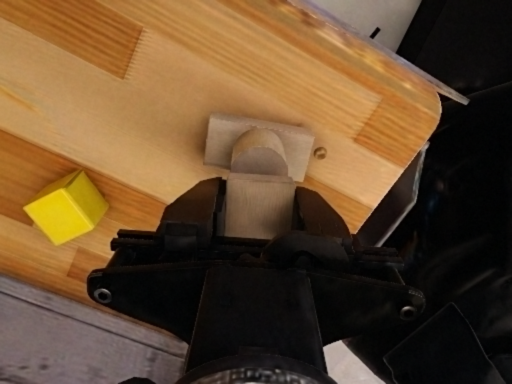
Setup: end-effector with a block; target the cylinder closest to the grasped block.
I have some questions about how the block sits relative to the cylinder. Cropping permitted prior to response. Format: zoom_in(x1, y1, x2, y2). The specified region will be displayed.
zoom_in(180, 110, 330, 260)
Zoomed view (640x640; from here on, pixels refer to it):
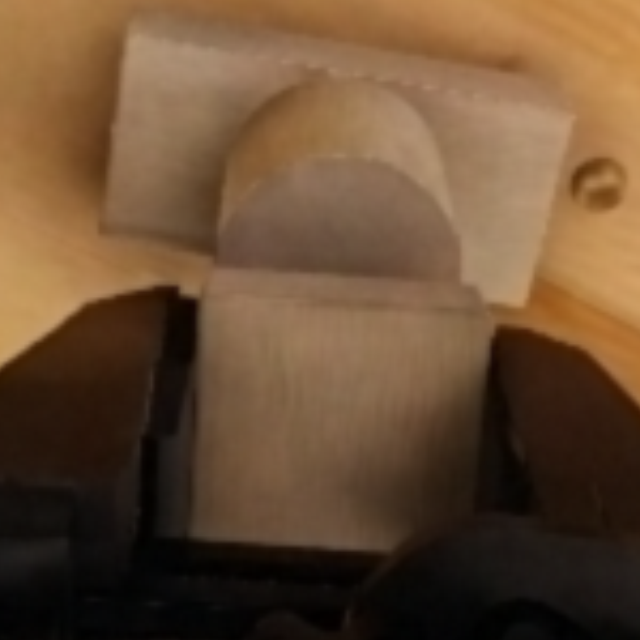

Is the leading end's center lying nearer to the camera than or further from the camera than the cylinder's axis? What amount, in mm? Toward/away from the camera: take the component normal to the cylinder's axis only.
9 mm further

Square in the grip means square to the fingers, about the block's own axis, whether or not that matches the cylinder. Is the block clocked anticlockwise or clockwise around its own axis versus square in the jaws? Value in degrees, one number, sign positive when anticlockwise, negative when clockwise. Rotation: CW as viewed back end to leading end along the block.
0

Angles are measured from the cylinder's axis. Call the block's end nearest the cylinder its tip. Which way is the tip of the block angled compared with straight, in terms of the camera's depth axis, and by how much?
Away from the camera, 14°

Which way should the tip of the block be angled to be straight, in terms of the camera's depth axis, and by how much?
Toward the camera, 14°

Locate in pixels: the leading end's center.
[334, 410]

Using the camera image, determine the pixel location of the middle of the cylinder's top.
[337, 271]

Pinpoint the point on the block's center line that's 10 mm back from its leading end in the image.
[335, 434]

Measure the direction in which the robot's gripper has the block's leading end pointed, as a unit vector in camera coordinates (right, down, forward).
[-0.01, -0.21, 0.98]

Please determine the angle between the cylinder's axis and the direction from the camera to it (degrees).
23

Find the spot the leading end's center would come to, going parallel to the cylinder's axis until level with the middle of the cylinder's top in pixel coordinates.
[332, 339]
